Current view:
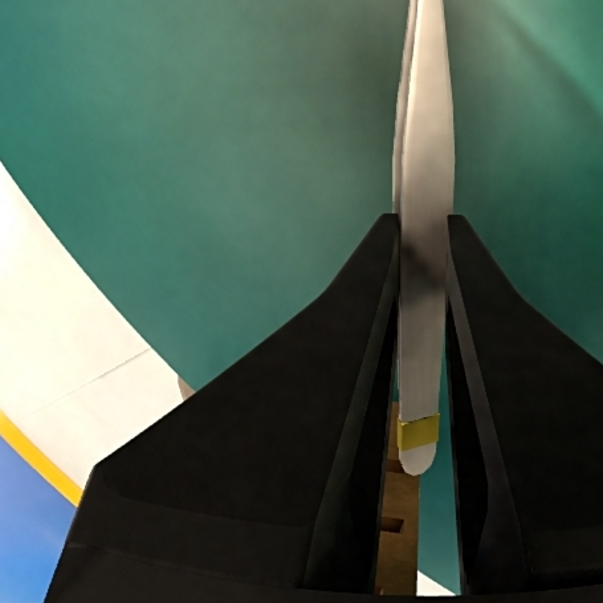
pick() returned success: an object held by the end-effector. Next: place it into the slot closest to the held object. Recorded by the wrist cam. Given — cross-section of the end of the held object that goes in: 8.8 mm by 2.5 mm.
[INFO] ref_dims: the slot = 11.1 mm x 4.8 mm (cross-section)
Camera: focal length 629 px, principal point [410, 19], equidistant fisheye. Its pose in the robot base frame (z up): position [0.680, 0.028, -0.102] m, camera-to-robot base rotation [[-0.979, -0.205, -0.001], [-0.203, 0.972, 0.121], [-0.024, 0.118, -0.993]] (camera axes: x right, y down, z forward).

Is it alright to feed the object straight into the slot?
No. Tilt the object's back end 11.2° right and 3.5° to the far side, pivoting on its leading end. Roll it 24.8° clockwise, as seen from its back end. Move the object 4.1 mm left and 5.5 mm to the near side. Then slide it straight in.
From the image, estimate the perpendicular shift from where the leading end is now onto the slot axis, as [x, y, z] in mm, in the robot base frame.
[5.1, 0.0, 4.6]
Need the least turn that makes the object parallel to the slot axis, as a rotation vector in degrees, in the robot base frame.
[1, 0, -12]
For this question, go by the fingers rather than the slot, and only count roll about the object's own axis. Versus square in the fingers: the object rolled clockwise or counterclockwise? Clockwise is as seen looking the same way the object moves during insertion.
Counterclockwise
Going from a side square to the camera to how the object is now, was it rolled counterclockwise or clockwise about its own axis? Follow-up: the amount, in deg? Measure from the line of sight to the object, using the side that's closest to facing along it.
24.0° counterclockwise
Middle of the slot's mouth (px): [380, 523]
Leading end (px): [417, 471]
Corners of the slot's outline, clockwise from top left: [358, 512], [404, 519], [403, 534], [356, 526]
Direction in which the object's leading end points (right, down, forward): [0.00, 0.99, 0.14]
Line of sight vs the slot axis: 37.8°
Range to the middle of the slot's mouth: 16.4 cm
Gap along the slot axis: 16.8 mm
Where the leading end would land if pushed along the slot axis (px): [402, 512]
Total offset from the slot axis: 6.9 mm
